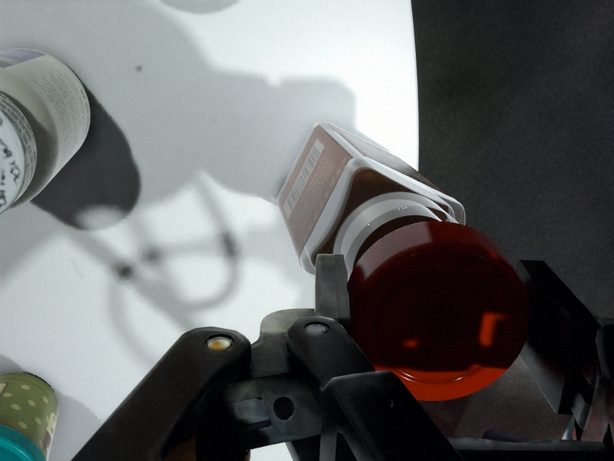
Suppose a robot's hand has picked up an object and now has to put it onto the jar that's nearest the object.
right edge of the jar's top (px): [474, 267]
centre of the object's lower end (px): [429, 300]
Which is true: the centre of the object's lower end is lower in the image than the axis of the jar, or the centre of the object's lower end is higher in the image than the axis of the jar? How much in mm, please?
lower, 1.7 mm
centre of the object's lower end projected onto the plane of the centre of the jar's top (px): [411, 277]
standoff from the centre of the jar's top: 15.7 mm
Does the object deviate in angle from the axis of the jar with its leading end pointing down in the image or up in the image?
up
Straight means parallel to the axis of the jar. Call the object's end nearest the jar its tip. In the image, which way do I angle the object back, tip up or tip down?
Tip down
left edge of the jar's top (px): [342, 275]
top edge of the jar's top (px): [413, 205]
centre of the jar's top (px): [409, 271]
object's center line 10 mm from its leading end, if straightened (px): [442, 317]
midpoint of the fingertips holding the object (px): [425, 286]
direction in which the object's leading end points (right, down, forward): [-0.01, -0.38, 0.93]
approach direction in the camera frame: [-0.15, -0.31, 0.94]
